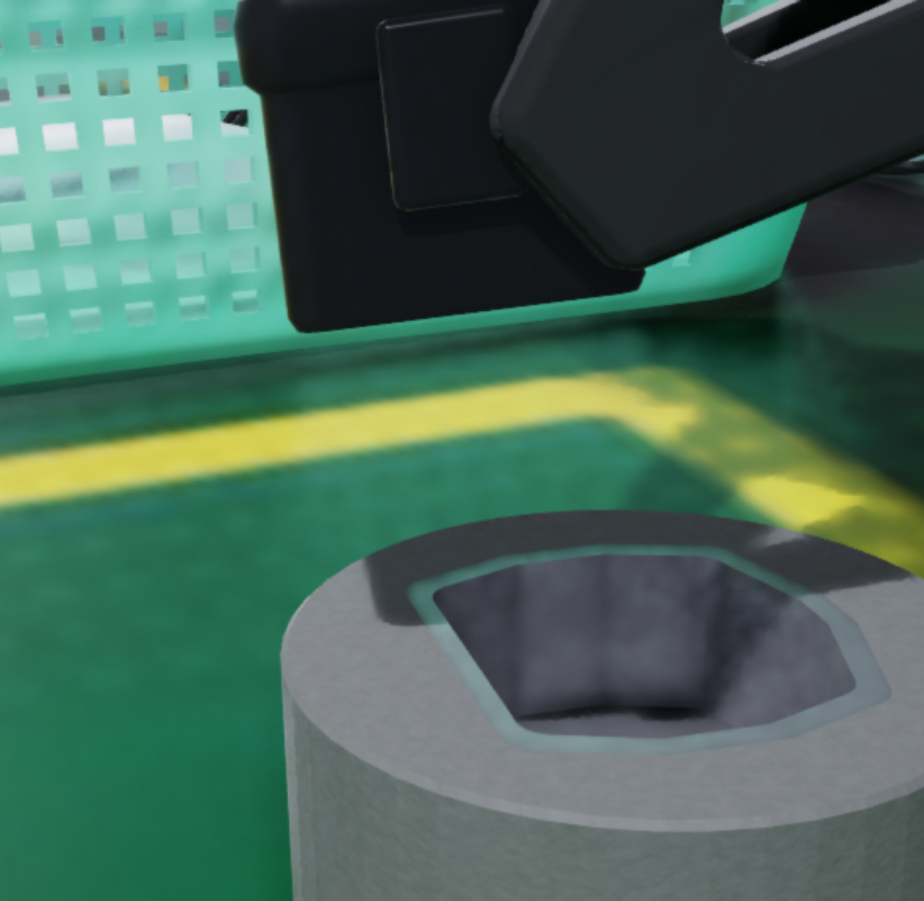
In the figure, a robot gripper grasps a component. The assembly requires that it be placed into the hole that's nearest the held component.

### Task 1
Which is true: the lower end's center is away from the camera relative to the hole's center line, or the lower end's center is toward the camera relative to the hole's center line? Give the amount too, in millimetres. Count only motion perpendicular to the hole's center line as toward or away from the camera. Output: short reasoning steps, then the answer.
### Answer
Lower end at (450, 290), hole at (629, 636)
Gap along the axis ≈ 33.4 mm
Pushed straight in, it lands at (456, 672)
Its miss has a component of 40.1 px toward the camera
Scale that way ≈ 5.14 px/mm
Offset = 40.1 / 5.14 = 7.8 mm
Answer: toward, 7.8 mm

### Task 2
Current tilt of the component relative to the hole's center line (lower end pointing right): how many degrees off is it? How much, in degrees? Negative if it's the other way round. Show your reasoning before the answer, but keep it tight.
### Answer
Lower end at (450, 290)
20 mm back along its center line: (423, 32)
If it were straight, that would be at (445, 31)
The difference has a component of 24.5 px left
At about 13.27 px/mm, that's 24.5 / 13.27 = 1.8 mm
Its rear end leans asin(1.8 / 20) = 5° that way, so its lower end points right
Answer: +5

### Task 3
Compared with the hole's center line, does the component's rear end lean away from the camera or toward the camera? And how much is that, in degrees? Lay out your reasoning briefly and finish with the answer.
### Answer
If it were straight, the component would be seen about 76° from end-on
It's seen about 82° from end-on
Its rear end leans 82 - 76 = 6° away from the camera, so its lower end points toward the camera
Answer: away, 6°

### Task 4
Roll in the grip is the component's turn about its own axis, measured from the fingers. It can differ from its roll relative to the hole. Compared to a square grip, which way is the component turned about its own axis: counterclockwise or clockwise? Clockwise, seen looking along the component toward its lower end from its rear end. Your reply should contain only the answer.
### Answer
clockwise

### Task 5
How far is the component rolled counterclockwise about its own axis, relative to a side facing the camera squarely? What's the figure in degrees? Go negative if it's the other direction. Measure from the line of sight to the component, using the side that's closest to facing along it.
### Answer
+6
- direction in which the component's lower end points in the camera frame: [0.13, 0.97, 0.21]
